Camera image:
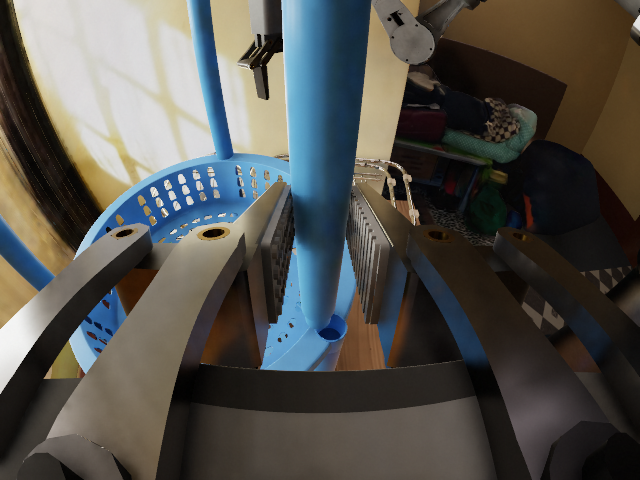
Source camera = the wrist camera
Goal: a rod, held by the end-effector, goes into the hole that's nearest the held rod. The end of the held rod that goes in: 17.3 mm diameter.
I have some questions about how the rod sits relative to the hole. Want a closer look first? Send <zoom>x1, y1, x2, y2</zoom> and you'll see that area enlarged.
<zoom>270, 280, 370, 380</zoom>
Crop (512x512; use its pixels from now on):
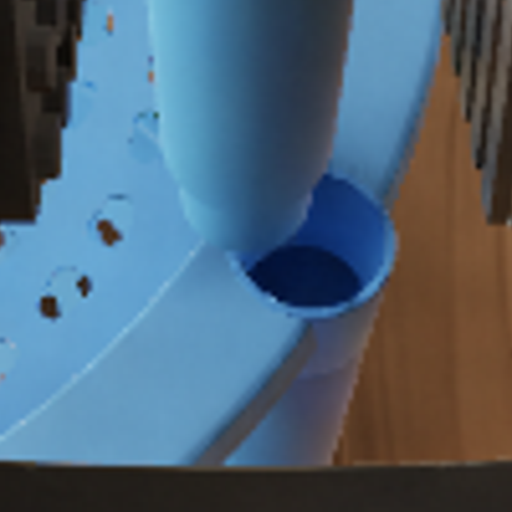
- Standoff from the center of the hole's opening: 2.1 mm
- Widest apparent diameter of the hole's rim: 146 px
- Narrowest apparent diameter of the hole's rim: 132 px
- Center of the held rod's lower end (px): (245, 195)
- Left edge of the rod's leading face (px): (181, 190)
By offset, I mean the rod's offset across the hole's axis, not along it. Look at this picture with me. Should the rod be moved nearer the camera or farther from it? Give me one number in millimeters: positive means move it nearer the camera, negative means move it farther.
+4.9 mm
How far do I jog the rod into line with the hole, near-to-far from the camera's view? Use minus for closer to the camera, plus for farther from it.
-4.9 mm
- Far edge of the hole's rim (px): (315, 174)
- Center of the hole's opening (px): (311, 240)
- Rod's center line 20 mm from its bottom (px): (247, 130)
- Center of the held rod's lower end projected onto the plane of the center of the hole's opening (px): (245, 202)
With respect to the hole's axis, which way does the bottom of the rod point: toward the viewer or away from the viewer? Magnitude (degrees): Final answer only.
0.0°
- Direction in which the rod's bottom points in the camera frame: [-0.02, 0.64, 0.77]
